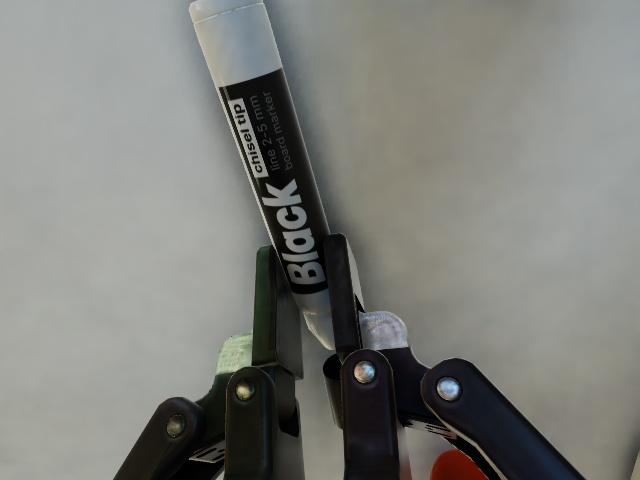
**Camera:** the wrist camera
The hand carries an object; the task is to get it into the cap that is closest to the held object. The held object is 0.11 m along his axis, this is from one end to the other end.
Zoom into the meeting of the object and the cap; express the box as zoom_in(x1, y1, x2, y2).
zoom_in(190, 200, 420, 430)
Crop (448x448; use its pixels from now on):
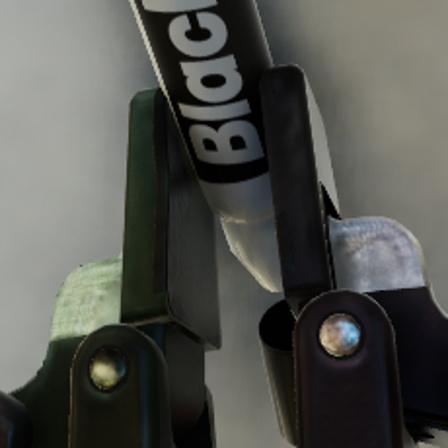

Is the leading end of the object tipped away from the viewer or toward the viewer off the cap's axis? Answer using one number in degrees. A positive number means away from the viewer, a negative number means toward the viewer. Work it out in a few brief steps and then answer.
Leading end at x=282, y=275
50 mm back along its center line: x=203, y=33
If it were straight, that would be at x=211, y=25
The difference has a component of 5.2 px toward the viewer
At about 2.23 px/mm, that's 5.2 / 2.23 = 2.3 mm
Its rear end leans asin(2.3 / 50) = 3° that way, so its leading end points away from the viewer
=> 3

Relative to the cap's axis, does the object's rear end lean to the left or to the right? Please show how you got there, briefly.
Leading end at x=282, y=275
50 mm back along its center line: x=203, y=33
If it were straight, that would be at x=211, y=25
The difference has a component of 9.2 px to the left
At about 6.45 px/mm, that's 9.2 / 6.45 = 1.4 mm
Its rear end leans asin(1.4 / 50) = 2° that way, so its leading end points to the right
=> left
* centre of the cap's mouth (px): x=297, y=322
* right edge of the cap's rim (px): x=335, y=311
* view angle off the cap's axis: 49 degrees
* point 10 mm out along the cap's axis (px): x=285, y=280
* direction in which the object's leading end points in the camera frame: [0.26, 0.85, 0.45]

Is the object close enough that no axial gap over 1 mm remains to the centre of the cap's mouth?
no
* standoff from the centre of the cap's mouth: 11.3 mm
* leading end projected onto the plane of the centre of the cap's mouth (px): x=295, y=323
